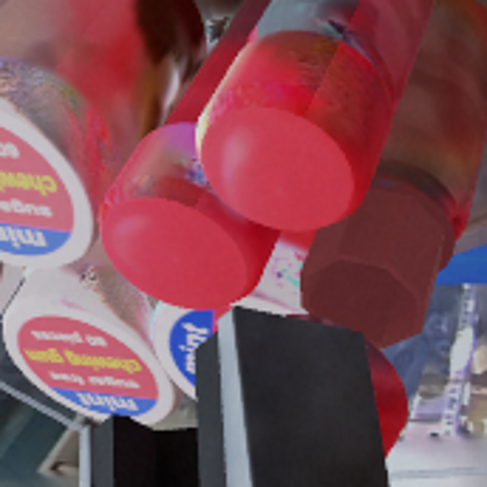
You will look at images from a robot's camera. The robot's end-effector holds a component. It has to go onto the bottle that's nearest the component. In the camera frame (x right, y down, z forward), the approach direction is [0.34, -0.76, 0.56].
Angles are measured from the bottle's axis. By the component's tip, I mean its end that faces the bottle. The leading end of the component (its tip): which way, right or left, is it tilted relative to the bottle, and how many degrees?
Right, 11°
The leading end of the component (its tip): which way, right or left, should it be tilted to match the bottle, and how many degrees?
Left, 11°
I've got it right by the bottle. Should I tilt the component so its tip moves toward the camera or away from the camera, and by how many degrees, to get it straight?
Tip toward the camera, 7°
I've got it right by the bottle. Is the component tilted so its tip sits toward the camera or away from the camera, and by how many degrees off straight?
Tip away from the camera, 7°
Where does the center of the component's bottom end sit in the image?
(327, 384)
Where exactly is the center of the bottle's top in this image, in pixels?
(361, 302)
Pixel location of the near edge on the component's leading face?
(349, 325)
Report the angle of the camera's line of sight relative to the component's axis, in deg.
50°
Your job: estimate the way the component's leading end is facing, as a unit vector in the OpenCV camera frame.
[0.50, -0.61, 0.61]
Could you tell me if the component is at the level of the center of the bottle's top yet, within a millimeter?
no
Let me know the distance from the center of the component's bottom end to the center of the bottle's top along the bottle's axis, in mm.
17.1 mm
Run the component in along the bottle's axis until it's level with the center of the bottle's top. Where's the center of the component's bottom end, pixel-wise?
(353, 308)
